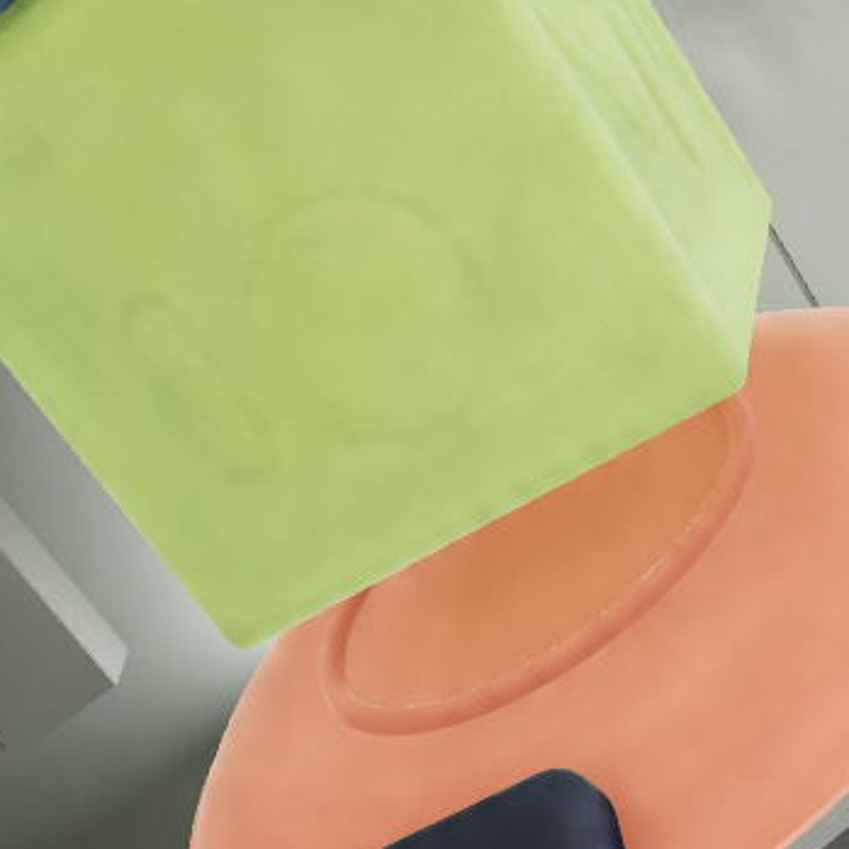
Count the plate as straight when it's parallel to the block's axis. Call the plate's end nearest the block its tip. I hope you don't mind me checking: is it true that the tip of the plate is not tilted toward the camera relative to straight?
No
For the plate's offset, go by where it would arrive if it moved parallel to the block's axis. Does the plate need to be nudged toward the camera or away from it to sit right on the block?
Toward it
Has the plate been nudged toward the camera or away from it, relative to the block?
Away from it
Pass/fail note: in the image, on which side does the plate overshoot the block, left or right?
Left
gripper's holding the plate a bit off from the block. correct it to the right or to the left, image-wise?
to the right
